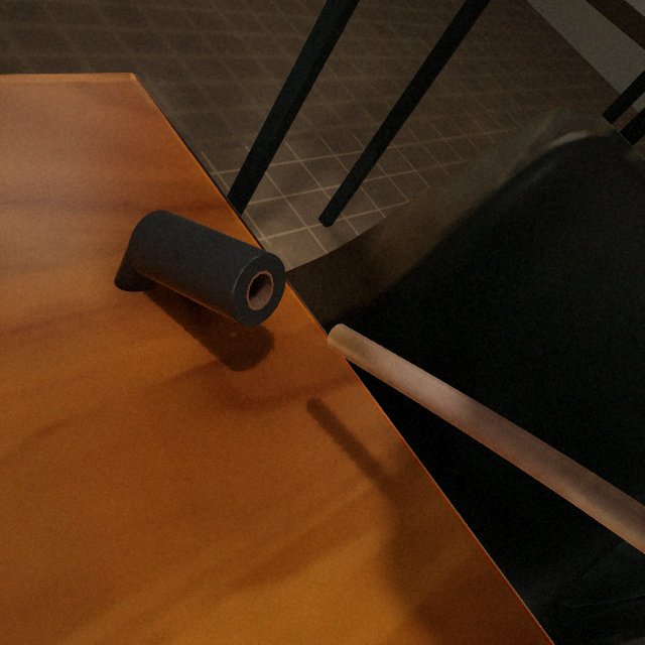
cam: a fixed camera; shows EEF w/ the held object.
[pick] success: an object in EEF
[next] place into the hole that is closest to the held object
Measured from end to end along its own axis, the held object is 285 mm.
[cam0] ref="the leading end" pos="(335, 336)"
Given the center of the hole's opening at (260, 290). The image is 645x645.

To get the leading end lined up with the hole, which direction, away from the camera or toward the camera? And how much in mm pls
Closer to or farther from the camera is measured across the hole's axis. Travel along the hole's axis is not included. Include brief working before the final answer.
Leading end at (335, 336), hole at (260, 290)
Gap along the axis ≈ 30.9 mm
Pushed straight in, it lands at (265, 302)
Its miss has a component of 9.3 px away from the camera
Scale that way ≈ 1.8 px/mm
Offset = 9.3 / 1.8 = 5.2 mm
Final answer: toward, 5.2 mm
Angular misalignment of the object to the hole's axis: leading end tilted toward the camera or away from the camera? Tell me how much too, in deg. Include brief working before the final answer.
If it were straight, the object would be seen about 60° from end-on
It's seen about 53° from end-on
Its back end leans 60 - 53 = 7° toward the camera, so its leading end points away from the camera
Final answer: away, 7°
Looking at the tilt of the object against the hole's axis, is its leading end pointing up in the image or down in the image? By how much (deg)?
up, 4°
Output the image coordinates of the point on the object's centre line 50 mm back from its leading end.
(464, 409)
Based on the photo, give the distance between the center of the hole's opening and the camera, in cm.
21.6 cm
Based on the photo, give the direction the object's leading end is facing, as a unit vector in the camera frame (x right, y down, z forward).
[-0.68, -0.38, 0.63]
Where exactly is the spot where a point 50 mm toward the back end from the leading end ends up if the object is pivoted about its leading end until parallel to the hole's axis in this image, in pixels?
(477, 402)
